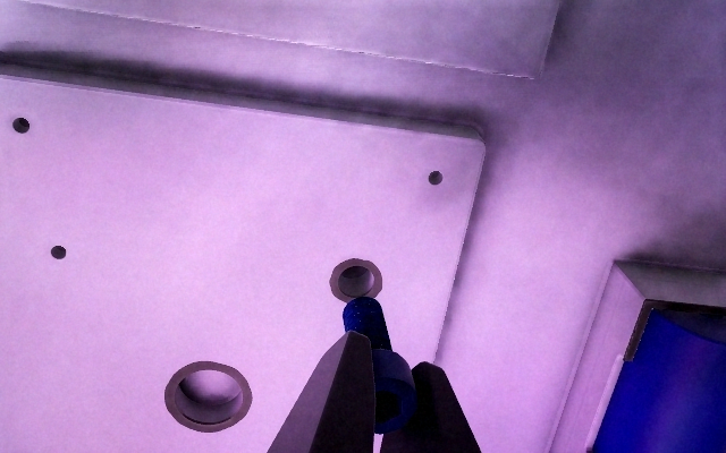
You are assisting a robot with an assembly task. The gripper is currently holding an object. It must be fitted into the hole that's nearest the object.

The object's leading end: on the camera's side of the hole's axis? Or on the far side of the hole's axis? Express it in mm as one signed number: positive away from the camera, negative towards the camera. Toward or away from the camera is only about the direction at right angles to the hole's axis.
-9.3
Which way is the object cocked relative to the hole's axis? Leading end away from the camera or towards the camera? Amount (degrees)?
Towards, 3°
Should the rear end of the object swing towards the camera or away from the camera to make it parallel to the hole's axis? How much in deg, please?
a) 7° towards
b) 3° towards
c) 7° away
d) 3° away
b
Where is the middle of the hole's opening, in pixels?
(356, 282)
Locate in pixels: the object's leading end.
(362, 311)
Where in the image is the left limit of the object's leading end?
(342, 315)
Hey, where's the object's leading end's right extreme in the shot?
(381, 307)
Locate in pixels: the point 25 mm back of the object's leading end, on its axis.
(377, 392)
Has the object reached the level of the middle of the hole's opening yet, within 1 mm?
No
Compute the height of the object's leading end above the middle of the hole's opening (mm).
28.9 mm
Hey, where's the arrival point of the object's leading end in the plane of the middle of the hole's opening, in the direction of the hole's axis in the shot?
(349, 248)
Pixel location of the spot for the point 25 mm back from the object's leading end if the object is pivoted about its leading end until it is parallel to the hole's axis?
(376, 386)
